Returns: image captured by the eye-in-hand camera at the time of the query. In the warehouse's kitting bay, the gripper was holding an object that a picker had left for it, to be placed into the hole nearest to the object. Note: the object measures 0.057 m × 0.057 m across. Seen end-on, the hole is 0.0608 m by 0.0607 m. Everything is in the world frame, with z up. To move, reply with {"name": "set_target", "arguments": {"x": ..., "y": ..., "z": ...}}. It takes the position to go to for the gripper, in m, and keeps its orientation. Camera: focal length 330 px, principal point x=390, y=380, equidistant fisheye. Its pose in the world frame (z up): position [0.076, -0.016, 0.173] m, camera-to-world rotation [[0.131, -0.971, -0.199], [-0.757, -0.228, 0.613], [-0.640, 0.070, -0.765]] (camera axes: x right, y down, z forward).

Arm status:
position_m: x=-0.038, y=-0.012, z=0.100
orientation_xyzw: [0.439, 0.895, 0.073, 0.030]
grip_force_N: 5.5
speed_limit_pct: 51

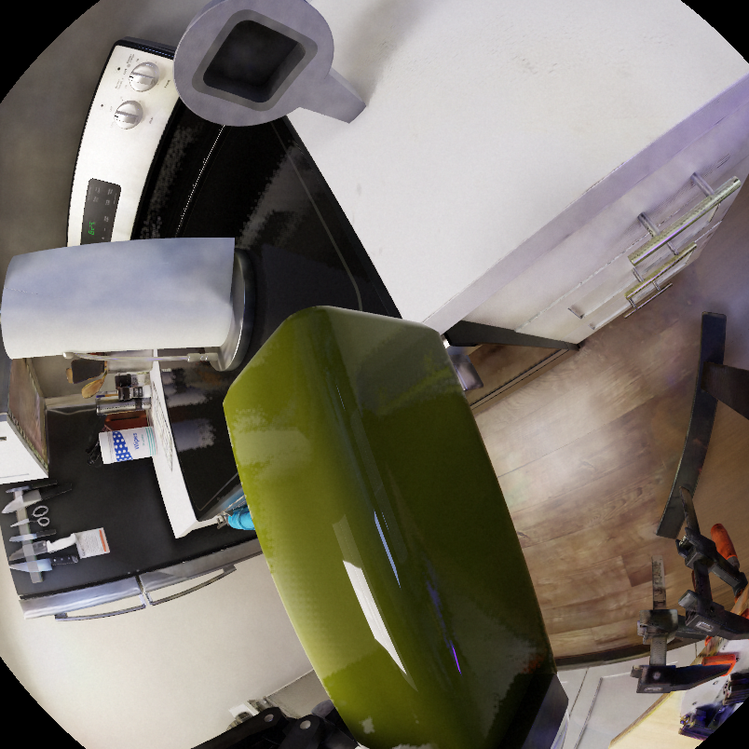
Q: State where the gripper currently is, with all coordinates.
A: x=-0.038, y=-0.012, z=0.100

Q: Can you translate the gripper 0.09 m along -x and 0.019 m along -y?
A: {"name": "set_target", "arguments": {"x": -0.128, "y": -0.031, "z": 0.100}}
